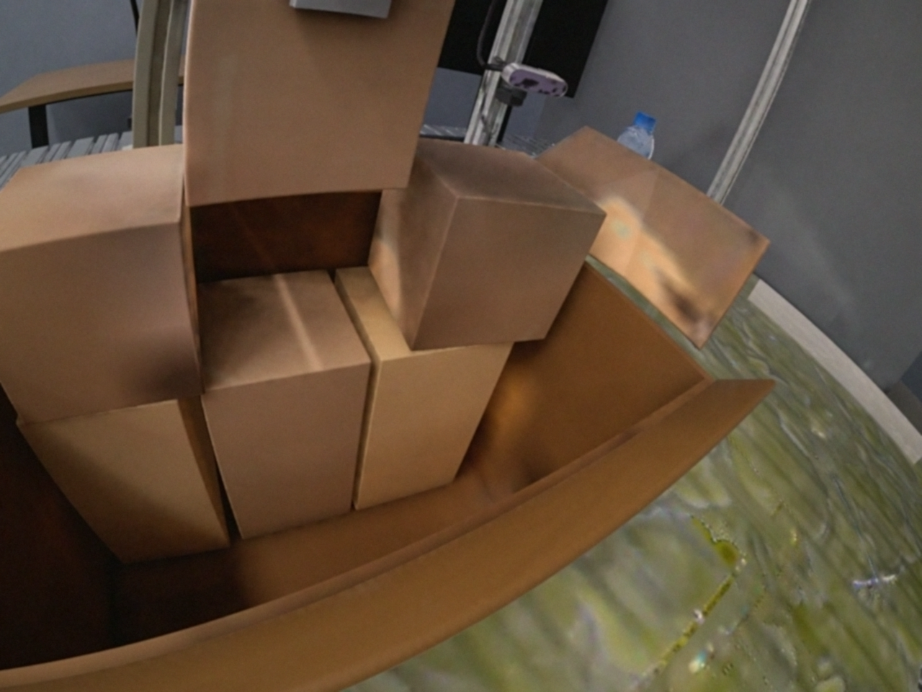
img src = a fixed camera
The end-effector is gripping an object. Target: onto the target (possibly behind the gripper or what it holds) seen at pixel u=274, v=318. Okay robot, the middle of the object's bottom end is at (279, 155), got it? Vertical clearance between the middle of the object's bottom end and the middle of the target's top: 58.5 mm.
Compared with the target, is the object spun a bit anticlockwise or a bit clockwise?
anticlockwise
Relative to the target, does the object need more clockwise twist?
Yes.
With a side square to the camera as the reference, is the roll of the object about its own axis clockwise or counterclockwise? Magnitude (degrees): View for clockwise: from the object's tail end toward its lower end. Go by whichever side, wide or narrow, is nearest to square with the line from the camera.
counterclockwise, 13 deg
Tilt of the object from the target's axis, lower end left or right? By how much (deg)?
right, 1 deg
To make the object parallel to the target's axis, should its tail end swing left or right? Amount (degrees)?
right, 1 deg
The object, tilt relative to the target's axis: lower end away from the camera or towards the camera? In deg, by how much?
away, 1 deg
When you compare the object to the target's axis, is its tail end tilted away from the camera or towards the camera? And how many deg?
towards, 1 deg
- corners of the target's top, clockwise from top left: (194, 282), (327, 268), (373, 361), (204, 390)
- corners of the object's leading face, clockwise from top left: (182, 133), (338, 126), (408, 190), (186, 209)
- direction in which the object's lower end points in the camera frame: [-0.25, 0.73, 0.64]
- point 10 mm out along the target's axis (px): (273, 295)
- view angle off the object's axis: 71 deg
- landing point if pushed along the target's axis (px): (273, 318)
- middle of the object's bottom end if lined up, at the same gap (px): (280, 154)
